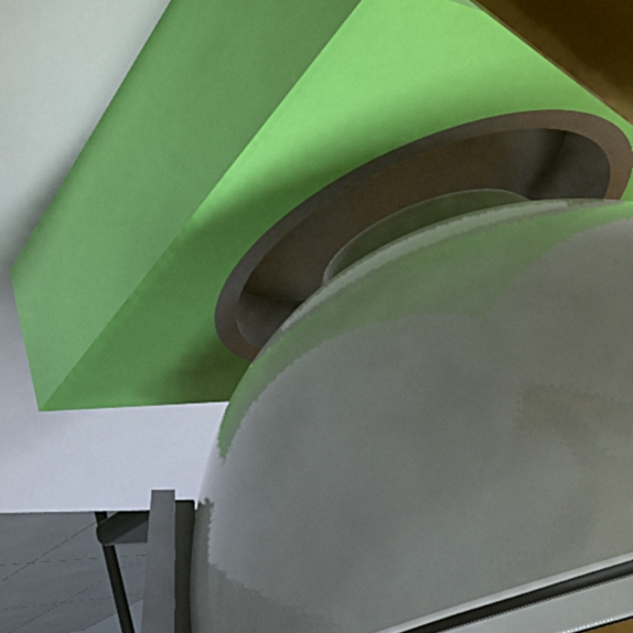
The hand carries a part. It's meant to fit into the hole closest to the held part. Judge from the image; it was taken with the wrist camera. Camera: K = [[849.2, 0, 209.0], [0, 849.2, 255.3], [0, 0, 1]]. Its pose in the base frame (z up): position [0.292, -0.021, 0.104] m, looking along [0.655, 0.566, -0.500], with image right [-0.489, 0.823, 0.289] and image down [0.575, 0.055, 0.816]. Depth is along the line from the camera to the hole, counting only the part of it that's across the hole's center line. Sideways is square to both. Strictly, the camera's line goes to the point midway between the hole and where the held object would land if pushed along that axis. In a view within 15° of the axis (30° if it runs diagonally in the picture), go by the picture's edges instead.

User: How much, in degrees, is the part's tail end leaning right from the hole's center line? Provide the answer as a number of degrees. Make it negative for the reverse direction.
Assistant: -3
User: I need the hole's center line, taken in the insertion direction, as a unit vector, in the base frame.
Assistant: [0.00, 0.00, -1.00]
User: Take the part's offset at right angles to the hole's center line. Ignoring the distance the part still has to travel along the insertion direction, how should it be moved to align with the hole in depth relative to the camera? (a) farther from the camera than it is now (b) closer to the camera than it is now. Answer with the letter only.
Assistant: a
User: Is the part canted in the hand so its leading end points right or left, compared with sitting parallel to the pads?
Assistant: Left
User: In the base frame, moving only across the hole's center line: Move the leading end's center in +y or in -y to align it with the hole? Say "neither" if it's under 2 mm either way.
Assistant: +y
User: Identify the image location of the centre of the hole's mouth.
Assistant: [421, 262]
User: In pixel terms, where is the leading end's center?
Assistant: [427, 255]
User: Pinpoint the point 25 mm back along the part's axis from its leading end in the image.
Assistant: [480, 380]
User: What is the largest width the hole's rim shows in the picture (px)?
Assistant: 406 px
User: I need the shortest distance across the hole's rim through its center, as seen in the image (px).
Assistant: 166 px
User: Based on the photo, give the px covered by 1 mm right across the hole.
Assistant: 5.3
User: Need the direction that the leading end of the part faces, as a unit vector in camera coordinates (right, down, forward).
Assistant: [-0.23, -0.83, 0.50]
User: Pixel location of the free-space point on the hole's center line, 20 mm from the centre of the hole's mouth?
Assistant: [467, 352]
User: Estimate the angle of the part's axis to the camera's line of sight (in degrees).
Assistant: 64°
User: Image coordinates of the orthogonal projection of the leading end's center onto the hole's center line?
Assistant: [428, 276]
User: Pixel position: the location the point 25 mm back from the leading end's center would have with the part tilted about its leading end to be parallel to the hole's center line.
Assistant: [489, 378]
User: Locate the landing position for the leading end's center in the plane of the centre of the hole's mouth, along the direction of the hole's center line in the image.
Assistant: [419, 241]
